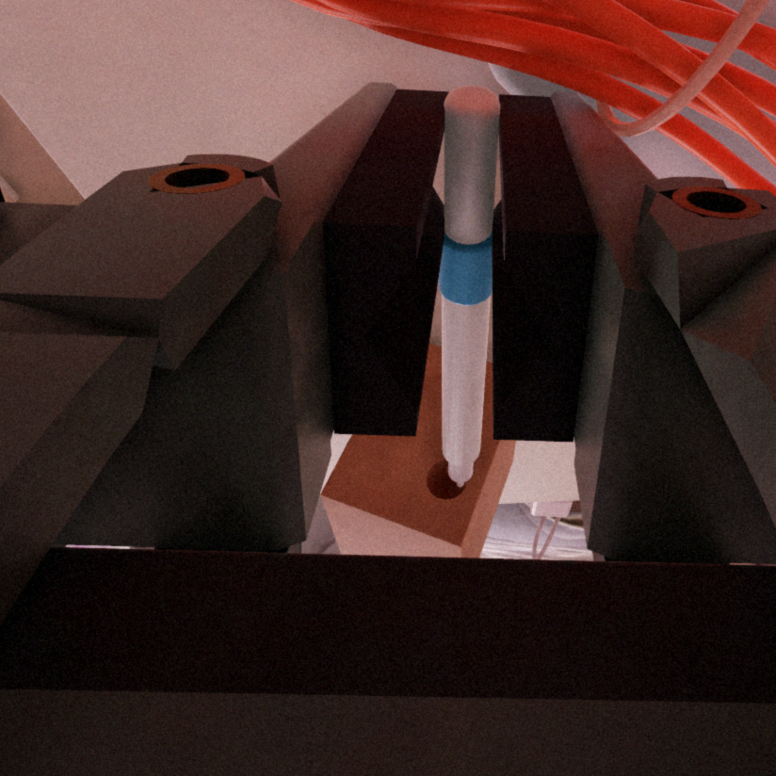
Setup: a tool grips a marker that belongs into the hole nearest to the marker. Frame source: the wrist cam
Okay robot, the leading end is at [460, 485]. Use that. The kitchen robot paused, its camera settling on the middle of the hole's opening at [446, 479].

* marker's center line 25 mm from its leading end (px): [462, 425]
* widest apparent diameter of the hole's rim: 41 px
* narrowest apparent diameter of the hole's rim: 39 px
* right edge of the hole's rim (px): [467, 478]
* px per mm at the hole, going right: 4.2
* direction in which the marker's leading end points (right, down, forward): [-0.06, 0.73, 0.68]
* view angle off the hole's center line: 23.7 deg
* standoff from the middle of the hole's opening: 6.0 mm
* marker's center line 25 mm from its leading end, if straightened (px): [460, 433]
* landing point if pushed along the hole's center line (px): [460, 495]
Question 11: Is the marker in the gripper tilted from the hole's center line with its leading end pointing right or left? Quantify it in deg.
0.7 deg left
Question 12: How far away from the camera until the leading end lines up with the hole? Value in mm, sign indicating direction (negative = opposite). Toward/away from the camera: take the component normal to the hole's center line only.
4.1
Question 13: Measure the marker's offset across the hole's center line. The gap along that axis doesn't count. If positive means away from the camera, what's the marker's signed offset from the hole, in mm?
-4.1 mm
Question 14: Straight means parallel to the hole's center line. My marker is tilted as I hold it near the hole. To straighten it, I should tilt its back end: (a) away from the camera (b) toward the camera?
b
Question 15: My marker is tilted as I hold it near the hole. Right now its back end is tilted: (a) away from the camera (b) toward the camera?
a
